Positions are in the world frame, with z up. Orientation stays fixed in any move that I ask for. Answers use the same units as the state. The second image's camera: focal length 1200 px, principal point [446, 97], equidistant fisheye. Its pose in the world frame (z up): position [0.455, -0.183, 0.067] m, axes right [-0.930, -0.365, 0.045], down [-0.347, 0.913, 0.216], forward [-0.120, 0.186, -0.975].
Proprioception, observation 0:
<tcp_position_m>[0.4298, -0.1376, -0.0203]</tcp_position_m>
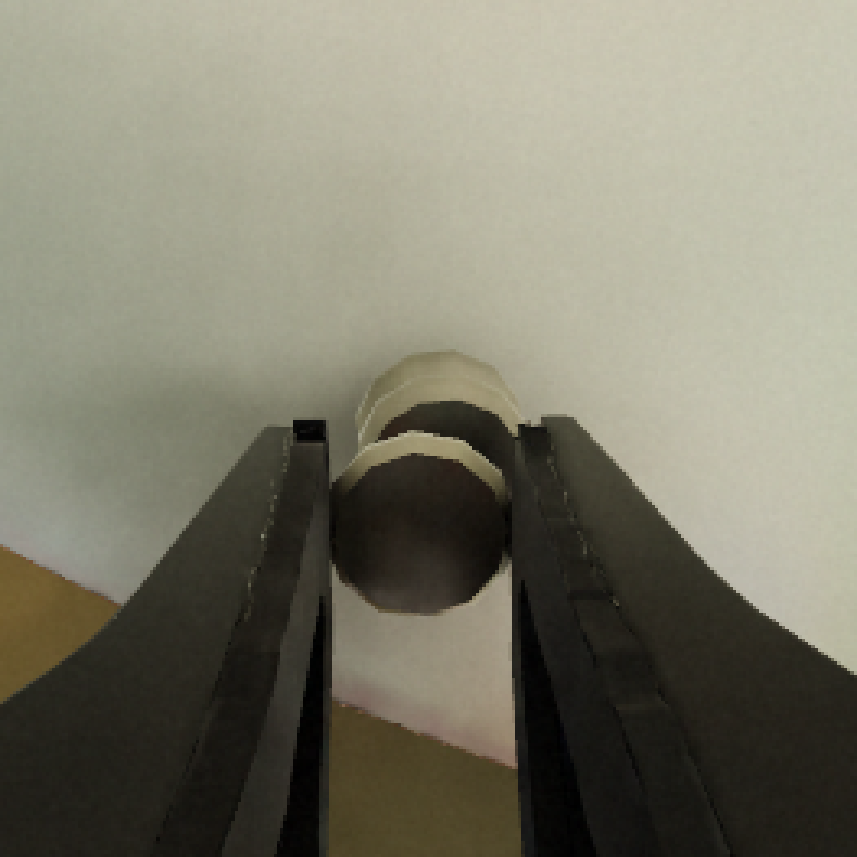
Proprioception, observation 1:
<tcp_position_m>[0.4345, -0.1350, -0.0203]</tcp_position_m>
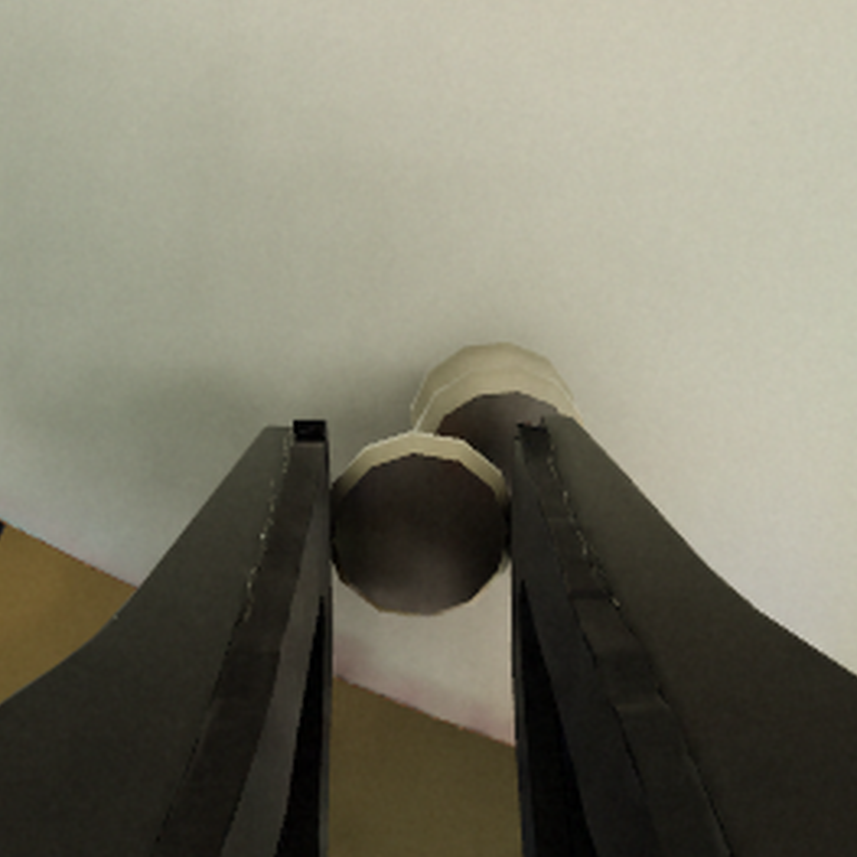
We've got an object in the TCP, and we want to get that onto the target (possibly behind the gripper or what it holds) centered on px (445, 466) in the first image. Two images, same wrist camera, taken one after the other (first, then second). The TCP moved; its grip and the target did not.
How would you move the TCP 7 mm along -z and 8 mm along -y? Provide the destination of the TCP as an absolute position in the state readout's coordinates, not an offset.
[0.4345, -0.1430, -0.0273]
